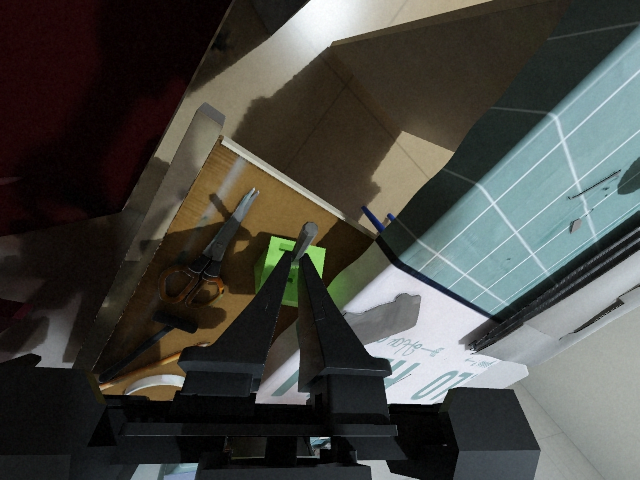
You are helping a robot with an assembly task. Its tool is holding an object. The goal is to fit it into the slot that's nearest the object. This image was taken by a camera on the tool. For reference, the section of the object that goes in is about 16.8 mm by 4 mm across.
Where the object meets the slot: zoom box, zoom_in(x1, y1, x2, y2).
zoom_in(230, 210, 330, 310)
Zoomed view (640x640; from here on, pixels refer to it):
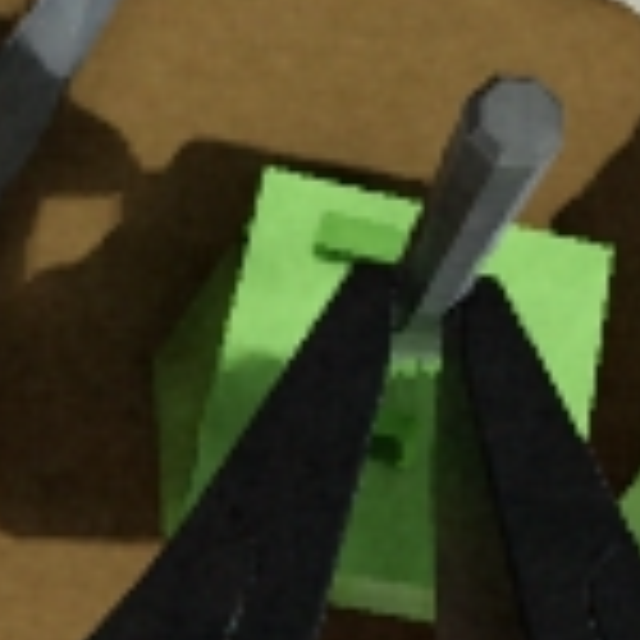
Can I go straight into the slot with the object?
No. Swing the object's tail end 3.1° right and 4.0° up in the image, pivoting on its leading end. Roll it 10.1° clockwise, as seen from its tail end. Then push it straight in.
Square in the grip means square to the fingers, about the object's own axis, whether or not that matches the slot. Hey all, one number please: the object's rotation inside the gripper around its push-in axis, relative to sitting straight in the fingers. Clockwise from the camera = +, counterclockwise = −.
-6.3°
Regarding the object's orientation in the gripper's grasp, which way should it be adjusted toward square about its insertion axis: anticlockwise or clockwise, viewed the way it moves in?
Clockwise
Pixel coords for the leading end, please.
[386, 363]
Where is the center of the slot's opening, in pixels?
[346, 428]
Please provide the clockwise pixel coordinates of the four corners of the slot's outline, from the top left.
[280, 387], [422, 416], [412, 469], [268, 441]
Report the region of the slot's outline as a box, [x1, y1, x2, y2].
[268, 387, 422, 469]
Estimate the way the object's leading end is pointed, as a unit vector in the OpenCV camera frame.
[-0.22, 0.29, 0.93]
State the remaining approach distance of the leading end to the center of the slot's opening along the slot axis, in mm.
Hard to tell from nearly end-on: roughly 19 to 41 mm. A side view would settle it.
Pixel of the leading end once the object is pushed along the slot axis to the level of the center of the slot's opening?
[347, 425]
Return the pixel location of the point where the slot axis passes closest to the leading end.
[385, 367]
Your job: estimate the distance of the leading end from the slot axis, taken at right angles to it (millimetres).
0.5
